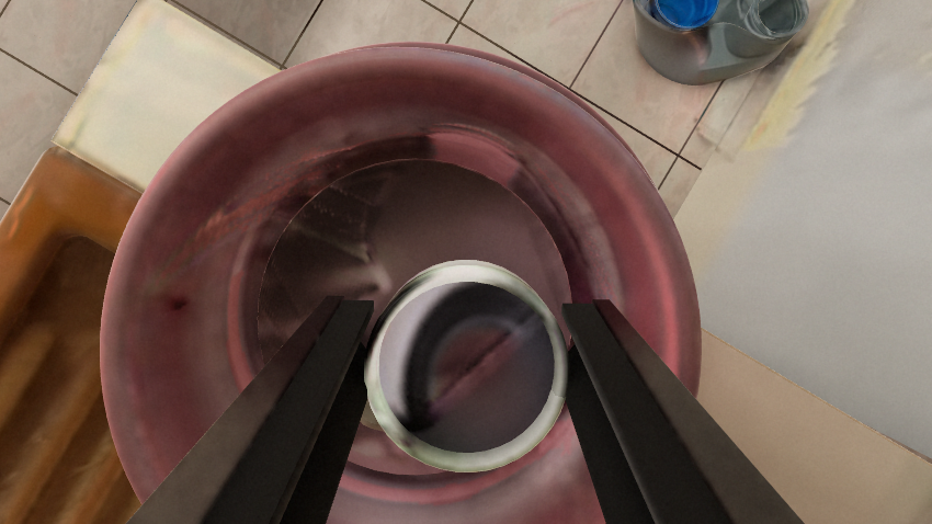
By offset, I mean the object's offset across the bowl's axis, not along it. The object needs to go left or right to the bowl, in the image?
Left

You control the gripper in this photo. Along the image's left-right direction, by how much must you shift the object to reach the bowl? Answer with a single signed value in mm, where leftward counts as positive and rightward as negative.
+16.9 mm

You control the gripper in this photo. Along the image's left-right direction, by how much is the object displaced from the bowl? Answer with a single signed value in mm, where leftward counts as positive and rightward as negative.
-16.9 mm
